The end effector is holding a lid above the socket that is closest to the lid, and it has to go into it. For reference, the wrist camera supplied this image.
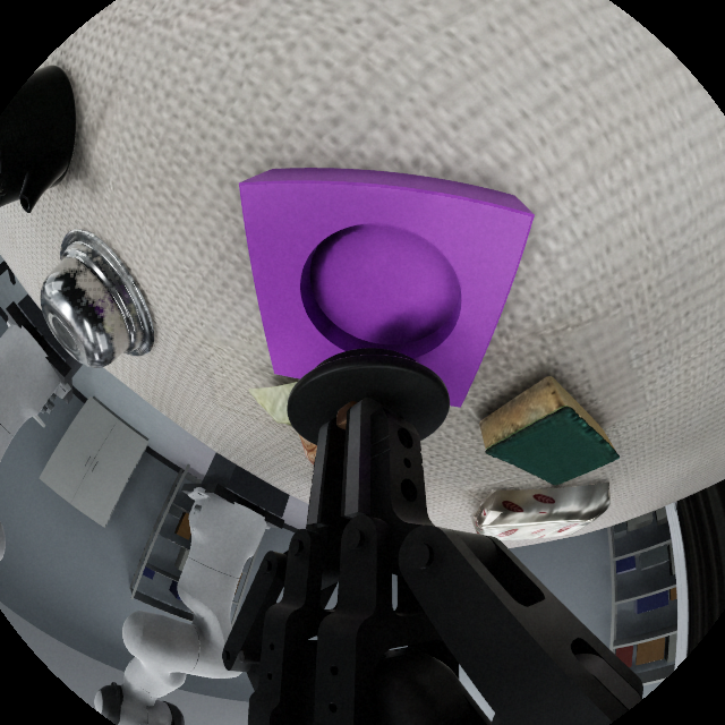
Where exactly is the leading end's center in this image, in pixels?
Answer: (367, 392)

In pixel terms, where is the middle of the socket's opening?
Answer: (378, 302)

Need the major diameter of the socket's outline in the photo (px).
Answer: 163 px

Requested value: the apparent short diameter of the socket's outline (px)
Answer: 135 px

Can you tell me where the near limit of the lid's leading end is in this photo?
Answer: (380, 347)

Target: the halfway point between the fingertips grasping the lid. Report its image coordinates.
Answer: (363, 439)

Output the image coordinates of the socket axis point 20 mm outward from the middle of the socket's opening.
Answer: (368, 335)

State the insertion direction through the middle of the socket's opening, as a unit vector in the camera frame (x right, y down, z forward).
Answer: [0.20, -0.70, 0.69]

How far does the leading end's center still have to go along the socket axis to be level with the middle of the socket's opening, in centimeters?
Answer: 2.2 cm

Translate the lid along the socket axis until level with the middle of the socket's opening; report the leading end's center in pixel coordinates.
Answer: (377, 353)

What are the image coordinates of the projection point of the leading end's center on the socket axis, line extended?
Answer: (367, 339)

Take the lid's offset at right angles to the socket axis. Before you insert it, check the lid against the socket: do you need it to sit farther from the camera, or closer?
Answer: Closer

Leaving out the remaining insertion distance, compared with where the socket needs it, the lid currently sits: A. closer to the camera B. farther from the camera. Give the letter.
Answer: B

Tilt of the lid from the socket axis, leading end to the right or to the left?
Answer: left

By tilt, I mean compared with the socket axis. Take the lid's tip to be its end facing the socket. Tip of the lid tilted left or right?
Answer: Left
